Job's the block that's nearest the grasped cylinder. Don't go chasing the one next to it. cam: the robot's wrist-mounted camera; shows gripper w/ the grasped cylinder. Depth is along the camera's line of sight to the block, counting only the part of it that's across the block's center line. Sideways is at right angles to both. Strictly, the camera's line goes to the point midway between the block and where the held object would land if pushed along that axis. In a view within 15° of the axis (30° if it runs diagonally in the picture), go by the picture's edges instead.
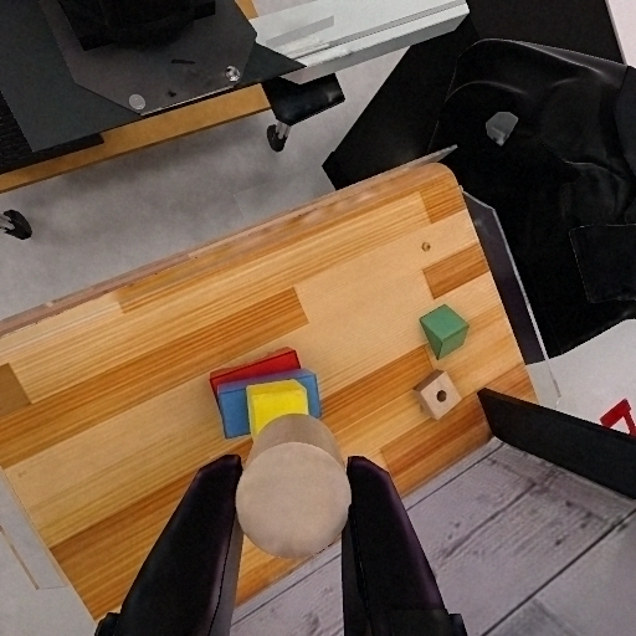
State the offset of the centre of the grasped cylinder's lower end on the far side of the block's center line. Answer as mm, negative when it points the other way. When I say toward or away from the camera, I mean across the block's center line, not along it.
-13

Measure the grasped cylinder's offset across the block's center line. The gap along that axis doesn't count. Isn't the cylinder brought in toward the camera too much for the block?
Yes

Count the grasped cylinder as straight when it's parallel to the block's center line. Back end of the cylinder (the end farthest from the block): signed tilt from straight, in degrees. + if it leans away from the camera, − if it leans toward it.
-7.6°

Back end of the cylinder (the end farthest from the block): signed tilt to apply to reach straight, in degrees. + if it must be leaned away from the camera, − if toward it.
7.6°

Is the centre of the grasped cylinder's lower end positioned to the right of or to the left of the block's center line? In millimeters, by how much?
3 mm left

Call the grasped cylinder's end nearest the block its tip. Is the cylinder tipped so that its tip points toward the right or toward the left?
Its tip points toward the right.

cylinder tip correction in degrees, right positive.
-10.1
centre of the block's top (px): [281, 419]
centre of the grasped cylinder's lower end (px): [295, 456]
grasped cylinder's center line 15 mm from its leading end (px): [294, 475]
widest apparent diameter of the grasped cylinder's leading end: 88 px
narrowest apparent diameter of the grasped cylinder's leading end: 86 px
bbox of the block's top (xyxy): [250, 388, 311, 451]
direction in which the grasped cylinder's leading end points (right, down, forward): [-0.05, 0.02, 1.00]
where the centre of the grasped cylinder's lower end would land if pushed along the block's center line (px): [265, 402]
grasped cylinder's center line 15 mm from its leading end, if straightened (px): [306, 476]
